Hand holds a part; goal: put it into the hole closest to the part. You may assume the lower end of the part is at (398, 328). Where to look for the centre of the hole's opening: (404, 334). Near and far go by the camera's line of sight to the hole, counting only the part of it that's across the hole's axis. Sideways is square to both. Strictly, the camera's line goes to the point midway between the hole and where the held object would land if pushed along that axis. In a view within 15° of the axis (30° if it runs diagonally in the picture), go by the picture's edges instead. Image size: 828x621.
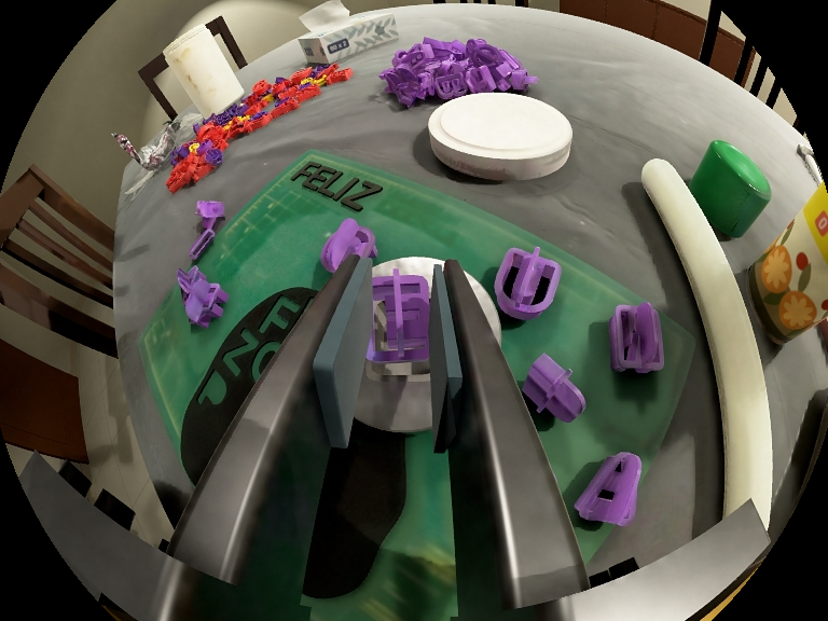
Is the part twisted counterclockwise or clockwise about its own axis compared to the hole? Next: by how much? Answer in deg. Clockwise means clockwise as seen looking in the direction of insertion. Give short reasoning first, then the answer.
Across its bottom, its midline runs from (371, 329) to (425, 326)
Matched to the hole, that would run from (371, 327) to (425, 329)
So it's rolled about 6° counterclockwise
So: 6° counterclockwise
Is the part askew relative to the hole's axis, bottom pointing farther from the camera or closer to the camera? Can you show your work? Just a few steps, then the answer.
Bottom at (398, 328)
20 mm back along its center line: (398, 304)
If it were straight, that would be at (381, 301)
The difference has a component of 10.2 px closer to the camera
At about 3.13 px/mm, that's 10.2 / 3.13 = 3.3 mm
Its top leans asin(3.3 / 20) = 9° that way, so its bottom points farther from the camera
So: farther
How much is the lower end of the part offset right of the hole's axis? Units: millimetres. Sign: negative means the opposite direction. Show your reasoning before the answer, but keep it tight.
Bottom at (398, 328), hole at (404, 334)
Gap along the axis ≈ 8.0 mm
Pushed straight in, it lands at (403, 336)
Its miss has a component of 1.6 px left
Scale that way ≈ 2.79 px/mm
Offset = 1.6 / 2.79 = 0.6 mm
So: -0.6
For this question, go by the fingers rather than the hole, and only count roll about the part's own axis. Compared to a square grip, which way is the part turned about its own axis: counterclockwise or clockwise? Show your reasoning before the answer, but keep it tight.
Across its bottom, its midline runs from (371, 329) to (425, 326)
Square in the fingers, that would run from (371, 326) to (425, 329)
So it's rolled about 7° counterclockwise
So: counterclockwise
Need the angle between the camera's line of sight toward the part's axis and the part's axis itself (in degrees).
19
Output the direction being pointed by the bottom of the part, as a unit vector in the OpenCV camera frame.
[-0.05, 0.39, 0.92]
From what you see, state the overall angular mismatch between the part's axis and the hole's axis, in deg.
14
